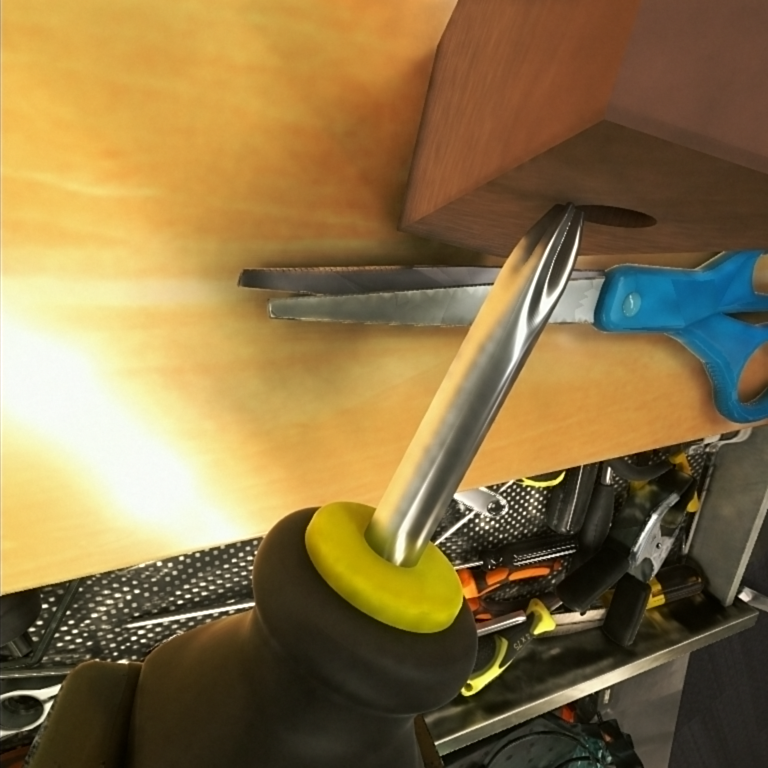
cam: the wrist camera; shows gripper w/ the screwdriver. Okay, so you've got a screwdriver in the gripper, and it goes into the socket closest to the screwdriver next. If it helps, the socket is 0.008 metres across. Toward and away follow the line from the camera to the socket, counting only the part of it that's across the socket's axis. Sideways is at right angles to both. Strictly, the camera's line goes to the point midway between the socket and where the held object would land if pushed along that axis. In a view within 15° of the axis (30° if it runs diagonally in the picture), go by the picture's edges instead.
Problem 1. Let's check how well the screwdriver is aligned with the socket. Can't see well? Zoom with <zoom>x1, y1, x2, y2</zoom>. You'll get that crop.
<zoom>280, 120, 750, 590</zoom>
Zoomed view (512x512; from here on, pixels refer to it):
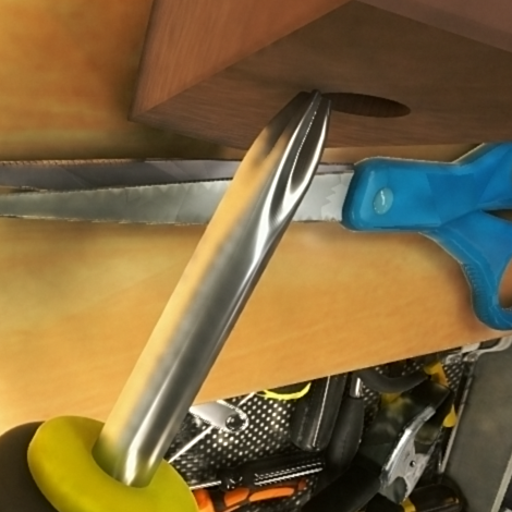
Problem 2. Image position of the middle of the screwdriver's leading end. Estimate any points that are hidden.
[315, 97]
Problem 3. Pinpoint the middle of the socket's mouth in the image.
[359, 105]
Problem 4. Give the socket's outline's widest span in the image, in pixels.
99 px
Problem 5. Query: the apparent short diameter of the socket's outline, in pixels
22 px
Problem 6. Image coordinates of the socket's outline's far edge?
[354, 114]
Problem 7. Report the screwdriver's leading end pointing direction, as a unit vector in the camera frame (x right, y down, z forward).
[0.45, -0.89, -0.10]
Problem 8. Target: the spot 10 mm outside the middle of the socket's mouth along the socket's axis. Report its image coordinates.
[320, 217]
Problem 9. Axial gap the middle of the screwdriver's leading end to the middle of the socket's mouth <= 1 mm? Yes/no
yes
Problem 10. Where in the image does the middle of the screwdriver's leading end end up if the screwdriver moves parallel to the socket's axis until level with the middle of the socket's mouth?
[318, 90]
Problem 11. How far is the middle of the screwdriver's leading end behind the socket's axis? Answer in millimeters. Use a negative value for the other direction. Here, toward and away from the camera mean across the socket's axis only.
-3
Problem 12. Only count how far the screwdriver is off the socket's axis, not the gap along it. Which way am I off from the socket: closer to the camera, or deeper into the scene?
Closer to the camera.
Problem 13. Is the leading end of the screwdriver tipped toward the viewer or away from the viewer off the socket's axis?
away
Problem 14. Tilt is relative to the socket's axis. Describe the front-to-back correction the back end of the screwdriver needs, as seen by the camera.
Leaning away from the camera
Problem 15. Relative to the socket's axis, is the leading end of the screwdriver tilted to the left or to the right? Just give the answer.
right
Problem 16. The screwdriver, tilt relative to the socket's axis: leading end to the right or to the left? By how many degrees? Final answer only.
right, 10 degrees
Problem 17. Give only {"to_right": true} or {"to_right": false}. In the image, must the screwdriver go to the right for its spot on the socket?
{"to_right": true}
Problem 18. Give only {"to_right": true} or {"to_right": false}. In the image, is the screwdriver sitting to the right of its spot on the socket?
{"to_right": false}
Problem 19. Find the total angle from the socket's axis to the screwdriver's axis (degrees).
16 degrees
